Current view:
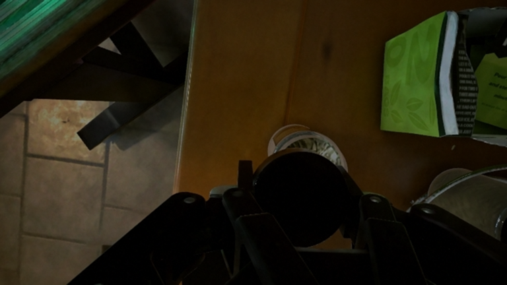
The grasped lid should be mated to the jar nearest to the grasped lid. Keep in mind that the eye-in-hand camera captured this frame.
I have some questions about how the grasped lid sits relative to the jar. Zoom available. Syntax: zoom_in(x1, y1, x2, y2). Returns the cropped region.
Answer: zoom_in(200, 100, 370, 270)
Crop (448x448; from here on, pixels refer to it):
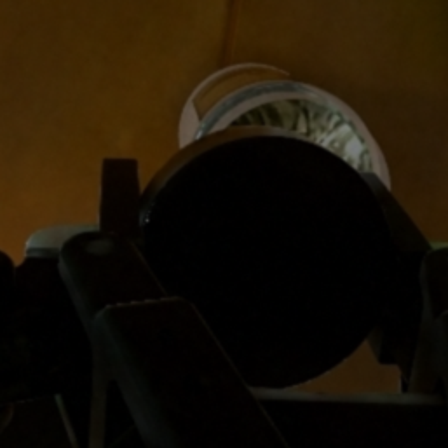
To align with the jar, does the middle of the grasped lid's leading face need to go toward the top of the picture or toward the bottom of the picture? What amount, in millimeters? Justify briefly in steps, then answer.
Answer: Leading end at (250, 246), jar at (285, 183)
Gap along the axis ≈ 32.2 mm
Pushed straight on, it lands at (234, 205)
Its miss has a component of 22.3 px toward the bottom of the picture
Scale that way ≈ 4.46 px/mm
Offset = 22.3 / 4.46 = 5.0 mm
Answer: up, 5.0 mm
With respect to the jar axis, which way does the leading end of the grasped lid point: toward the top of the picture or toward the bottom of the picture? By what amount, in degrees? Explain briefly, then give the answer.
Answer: Leading end at (250, 246)
10 mm back along its center line: (262, 262)
If it were straight, that would be at (256, 262)
The difference has a component of 0.5 px toward the bottom of the picture
At about 5.72 px/mm, that's 0.5 / 5.72 = 0.1 mm
Its tail end leans asin(0.1 / 10) = 1° that way, so its leading end points toward the top of the picture
Answer: up, 1°
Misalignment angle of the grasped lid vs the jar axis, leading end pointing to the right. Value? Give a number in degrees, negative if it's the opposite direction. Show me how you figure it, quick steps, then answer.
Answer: Leading end at (250, 246)
10 mm back along its center line: (262, 262)
If it were straight, that would be at (256, 262)
The difference has a component of 5.7 px to the right
At about 5.9 px/mm, that's 5.7 / 5.9 = 1.0 mm
Its tail end leans asin(1.0 / 10) = 6° that way, so its leading end points to the left
Answer: -6
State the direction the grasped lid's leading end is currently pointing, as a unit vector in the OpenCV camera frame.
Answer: [-0.07, -0.13, 0.99]
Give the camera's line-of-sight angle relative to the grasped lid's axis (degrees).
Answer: 20°
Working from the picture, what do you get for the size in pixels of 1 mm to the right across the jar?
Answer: 4.6
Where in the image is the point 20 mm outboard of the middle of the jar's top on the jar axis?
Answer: (300, 204)
